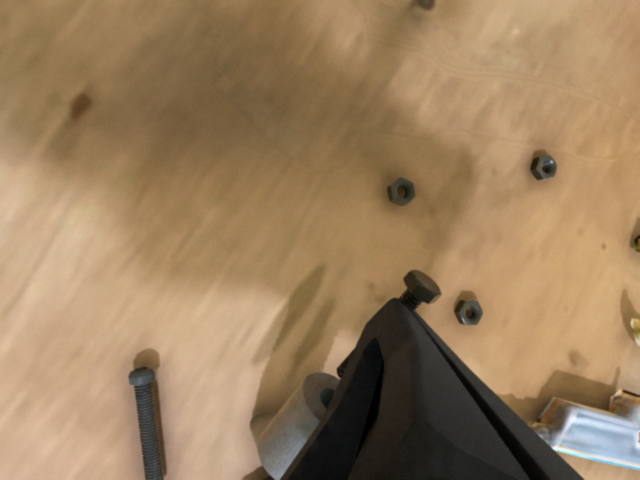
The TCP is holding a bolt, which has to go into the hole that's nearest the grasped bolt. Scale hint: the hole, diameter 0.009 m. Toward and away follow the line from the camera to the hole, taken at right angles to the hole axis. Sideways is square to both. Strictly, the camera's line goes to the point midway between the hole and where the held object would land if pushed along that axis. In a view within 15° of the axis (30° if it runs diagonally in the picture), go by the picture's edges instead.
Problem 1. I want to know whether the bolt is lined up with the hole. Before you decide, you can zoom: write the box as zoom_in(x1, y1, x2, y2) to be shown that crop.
zoom_in(300, 340, 400, 440)
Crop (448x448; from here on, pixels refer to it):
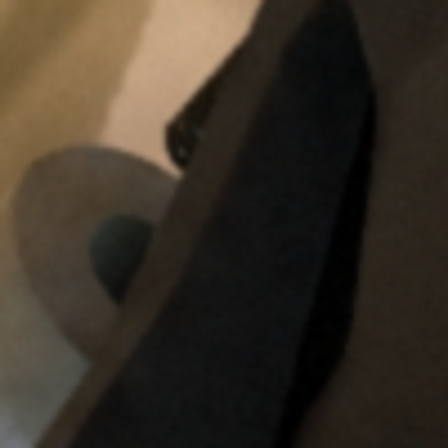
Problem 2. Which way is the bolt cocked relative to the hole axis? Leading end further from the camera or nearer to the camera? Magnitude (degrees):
3 degrees nearer
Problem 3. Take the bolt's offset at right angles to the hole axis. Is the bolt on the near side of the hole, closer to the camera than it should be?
No
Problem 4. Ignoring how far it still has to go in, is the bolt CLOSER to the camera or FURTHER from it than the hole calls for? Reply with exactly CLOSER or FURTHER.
FURTHER
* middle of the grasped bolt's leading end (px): x=194, y=157
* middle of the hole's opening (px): x=146, y=271
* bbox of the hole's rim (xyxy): [89, 215, 202, 330]
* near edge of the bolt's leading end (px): x=178, y=175
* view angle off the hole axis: 51 degrees
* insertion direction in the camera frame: [-0.51, 0.75, 0.42]
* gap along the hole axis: 0.5 cm
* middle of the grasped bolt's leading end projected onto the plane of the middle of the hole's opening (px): x=156, y=201
